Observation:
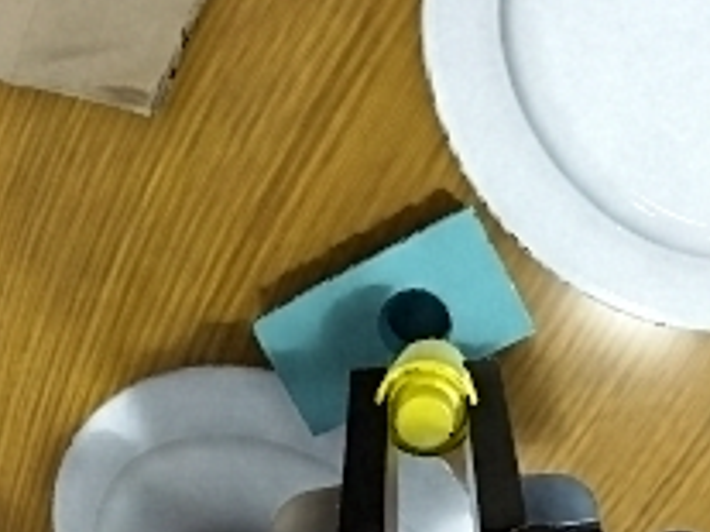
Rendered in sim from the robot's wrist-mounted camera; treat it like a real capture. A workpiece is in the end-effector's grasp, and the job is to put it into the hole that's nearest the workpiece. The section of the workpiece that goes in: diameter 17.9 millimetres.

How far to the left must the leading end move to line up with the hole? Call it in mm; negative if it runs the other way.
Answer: +6.0
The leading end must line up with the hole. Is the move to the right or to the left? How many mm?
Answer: Left, 6.0 mm
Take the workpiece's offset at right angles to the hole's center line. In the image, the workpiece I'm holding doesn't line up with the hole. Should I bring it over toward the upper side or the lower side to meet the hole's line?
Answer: upper
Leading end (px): (431, 374)
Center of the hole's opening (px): (414, 325)
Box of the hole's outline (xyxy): [378, 288, 451, 360]
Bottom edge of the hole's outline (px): (414, 361)
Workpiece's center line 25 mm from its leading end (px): (425, 418)
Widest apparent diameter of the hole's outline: 74 px
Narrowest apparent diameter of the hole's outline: 72 px
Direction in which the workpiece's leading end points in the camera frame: [0.07, -0.16, 0.98]
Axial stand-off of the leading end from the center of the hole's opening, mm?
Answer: Hard to tell when looking along the axis: roughly 14 to 31 mm. A side view would help.
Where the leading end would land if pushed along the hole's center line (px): (438, 342)
